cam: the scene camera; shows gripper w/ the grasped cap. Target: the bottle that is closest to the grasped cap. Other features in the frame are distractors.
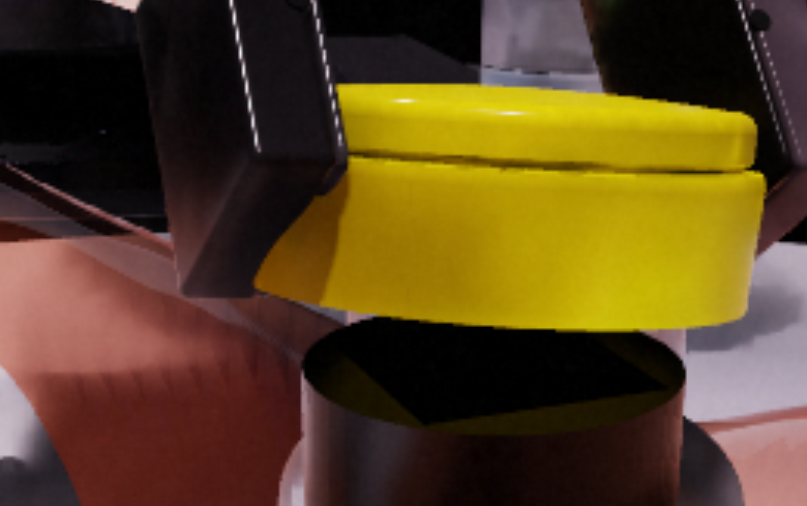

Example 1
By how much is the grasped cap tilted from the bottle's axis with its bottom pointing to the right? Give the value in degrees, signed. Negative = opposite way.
-2
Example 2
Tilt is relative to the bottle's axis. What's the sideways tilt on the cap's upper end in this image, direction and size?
Right, 2°
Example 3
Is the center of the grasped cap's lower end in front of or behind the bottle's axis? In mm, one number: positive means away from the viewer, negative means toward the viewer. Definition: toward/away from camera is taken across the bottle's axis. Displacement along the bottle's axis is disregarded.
+0.2
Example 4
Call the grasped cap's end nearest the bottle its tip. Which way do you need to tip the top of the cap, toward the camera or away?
toward
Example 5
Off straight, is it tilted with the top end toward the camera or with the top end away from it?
Top away
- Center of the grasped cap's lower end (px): [495, 290]
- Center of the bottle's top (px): [493, 363]
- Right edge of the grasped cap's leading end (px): [744, 306]
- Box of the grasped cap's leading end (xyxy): [249, 260, 745, 330]
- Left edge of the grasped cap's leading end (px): [251, 275]
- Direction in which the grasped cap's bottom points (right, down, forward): [-0.05, 0.98, 0.21]
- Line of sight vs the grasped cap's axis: 83°
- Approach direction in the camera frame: [0.00, 0.93, 0.38]
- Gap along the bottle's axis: 6.1 mm
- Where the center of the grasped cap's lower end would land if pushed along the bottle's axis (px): [493, 362]
